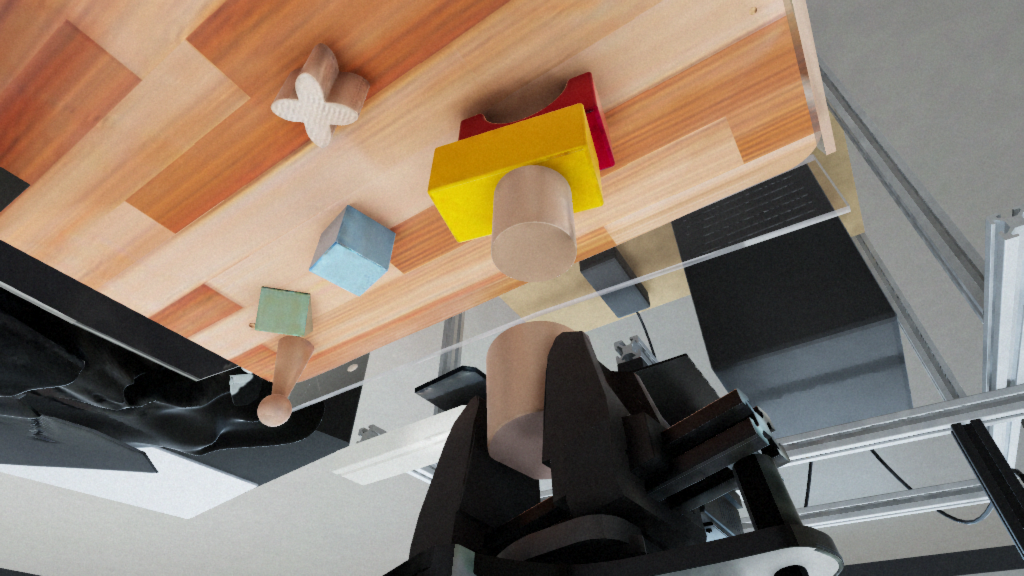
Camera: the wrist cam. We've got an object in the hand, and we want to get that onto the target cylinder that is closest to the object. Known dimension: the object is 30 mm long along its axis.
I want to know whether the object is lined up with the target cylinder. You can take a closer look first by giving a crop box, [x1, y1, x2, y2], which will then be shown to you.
[350, 160, 640, 450]
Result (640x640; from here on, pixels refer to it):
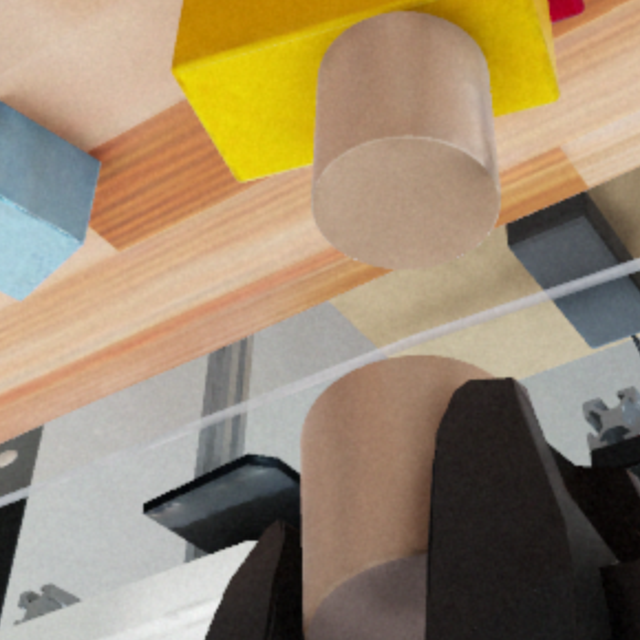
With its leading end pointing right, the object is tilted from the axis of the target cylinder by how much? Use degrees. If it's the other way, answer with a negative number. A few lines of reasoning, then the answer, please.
Leading end at (411, 434)
10 mm back along its center line: (418, 493)
If it were straight, that would be at (413, 501)
The difference has a component of 5.6 px right
At about 8.04 px/mm, that's 5.6 / 8.04 = 0.7 mm
Its tail end leans asin(0.7 / 10) = 4° that way, so its leading end points left
=> -4
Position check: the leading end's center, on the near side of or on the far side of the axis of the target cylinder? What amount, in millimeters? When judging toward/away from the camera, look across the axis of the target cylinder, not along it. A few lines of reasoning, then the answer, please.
Leading end at (411, 434), target cylinder at (405, 208)
Gap along the axis ≈ 38.4 mm
Pushed straight on, it lands at (406, 222)
Its miss has a component of 14.4 px to the far side
Scale that way ≈ 4.62 px/mm
Offset = 14.4 / 4.62 = 3.1 mm
=> far side, 3.1 mm
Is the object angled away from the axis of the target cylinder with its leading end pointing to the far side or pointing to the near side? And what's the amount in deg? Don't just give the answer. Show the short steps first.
Leading end at (411, 434)
10 mm back along its center line: (418, 493)
If it were straight, that would be at (413, 501)
The difference has a component of 7.3 px to the near side
At about 4.15 px/mm, that's 7.3 / 4.15 = 1.8 mm
Its tail end leans asin(1.8 / 10) = 10° that way, so its leading end points to the far side
=> far side, 10 degrees
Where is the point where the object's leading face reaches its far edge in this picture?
(414, 508)
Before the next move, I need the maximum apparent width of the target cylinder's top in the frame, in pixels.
191 px
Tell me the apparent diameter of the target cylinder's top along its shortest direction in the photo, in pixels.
134 px
